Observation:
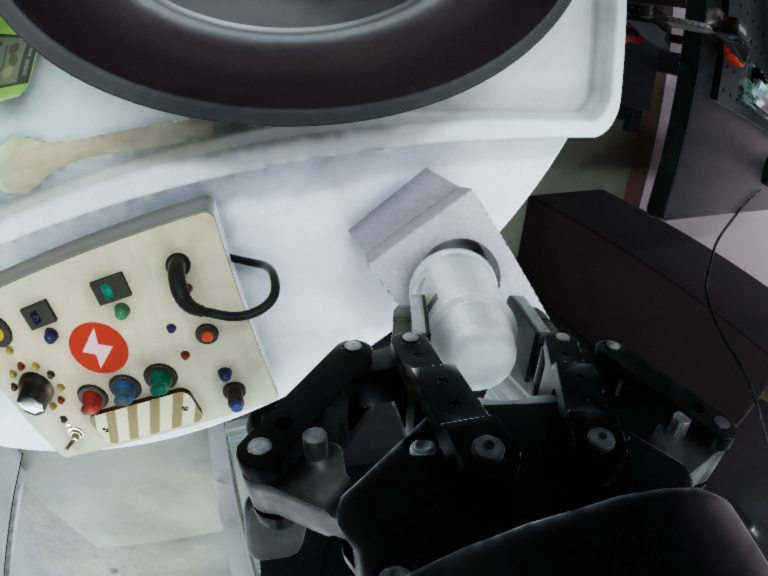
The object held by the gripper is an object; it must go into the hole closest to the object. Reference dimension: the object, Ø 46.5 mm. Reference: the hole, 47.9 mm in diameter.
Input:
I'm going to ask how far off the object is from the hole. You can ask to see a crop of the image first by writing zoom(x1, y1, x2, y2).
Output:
zoom(390, 190, 570, 370)
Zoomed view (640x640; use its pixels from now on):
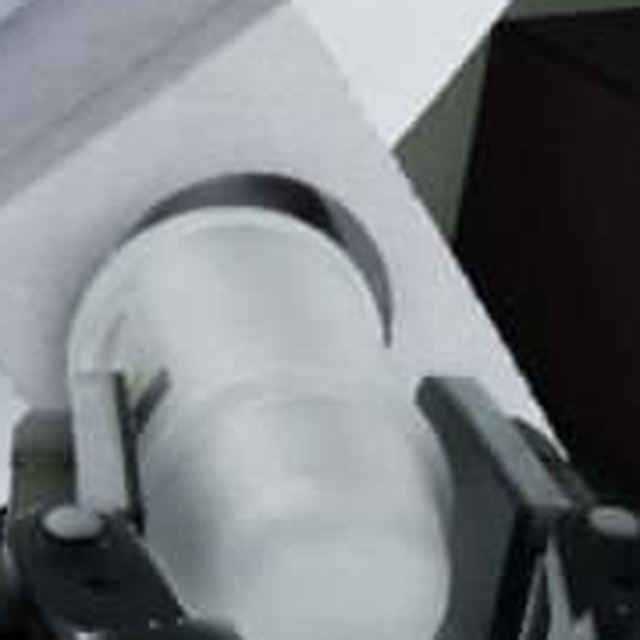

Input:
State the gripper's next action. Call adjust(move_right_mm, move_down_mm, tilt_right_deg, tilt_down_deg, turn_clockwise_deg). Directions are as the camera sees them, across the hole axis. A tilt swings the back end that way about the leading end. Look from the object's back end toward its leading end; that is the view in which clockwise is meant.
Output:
adjust(4.4, -2.5, 6, -4, 0)
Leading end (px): (226, 358)
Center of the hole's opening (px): (244, 329)
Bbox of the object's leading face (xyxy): [67, 205, 379, 500]
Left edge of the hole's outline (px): (87, 333)
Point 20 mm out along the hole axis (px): (282, 371)
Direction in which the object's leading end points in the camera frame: [0.02, -0.36, 0.93]
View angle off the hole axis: 23°
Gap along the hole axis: 6.2 mm
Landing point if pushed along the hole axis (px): (215, 346)
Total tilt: 7°
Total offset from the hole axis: 5.0 mm
